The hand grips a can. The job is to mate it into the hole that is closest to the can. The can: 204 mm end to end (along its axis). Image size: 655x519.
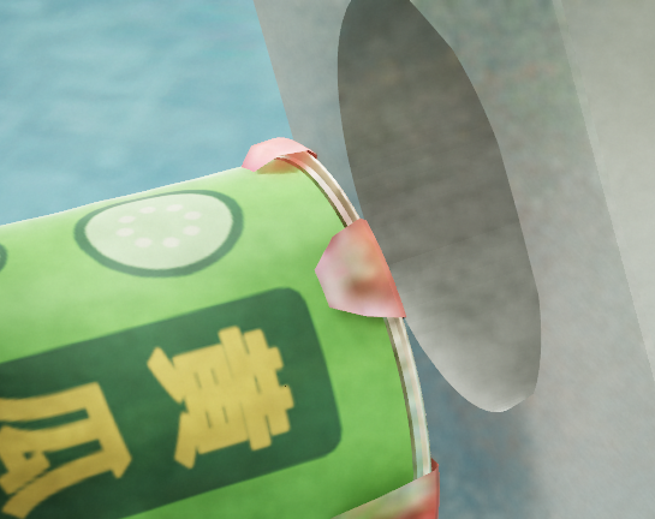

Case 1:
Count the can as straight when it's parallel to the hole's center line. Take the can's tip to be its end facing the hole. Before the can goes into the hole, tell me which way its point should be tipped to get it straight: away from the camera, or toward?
Toward
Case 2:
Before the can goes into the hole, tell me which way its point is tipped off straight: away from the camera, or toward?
Away
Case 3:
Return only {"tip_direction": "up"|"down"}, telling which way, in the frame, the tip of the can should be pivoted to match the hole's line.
{"tip_direction": "up"}
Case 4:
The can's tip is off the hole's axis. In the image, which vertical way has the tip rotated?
Down
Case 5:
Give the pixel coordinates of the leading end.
(339, 361)
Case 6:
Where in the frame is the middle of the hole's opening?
(431, 203)
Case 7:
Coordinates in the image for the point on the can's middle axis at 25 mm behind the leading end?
(185, 405)
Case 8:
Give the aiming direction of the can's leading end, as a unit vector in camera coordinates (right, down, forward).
[0.89, -0.24, 0.39]
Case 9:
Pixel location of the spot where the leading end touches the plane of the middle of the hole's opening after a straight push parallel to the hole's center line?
(466, 316)
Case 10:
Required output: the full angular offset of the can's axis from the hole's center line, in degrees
4°
